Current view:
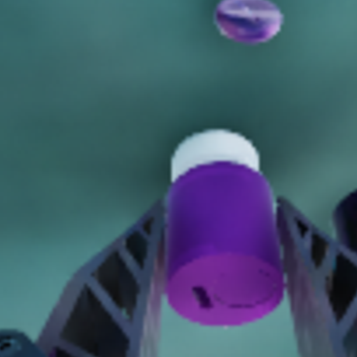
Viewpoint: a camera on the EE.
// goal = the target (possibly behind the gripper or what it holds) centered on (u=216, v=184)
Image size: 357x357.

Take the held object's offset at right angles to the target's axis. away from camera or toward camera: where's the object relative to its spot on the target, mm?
away from camera, 2.5 mm
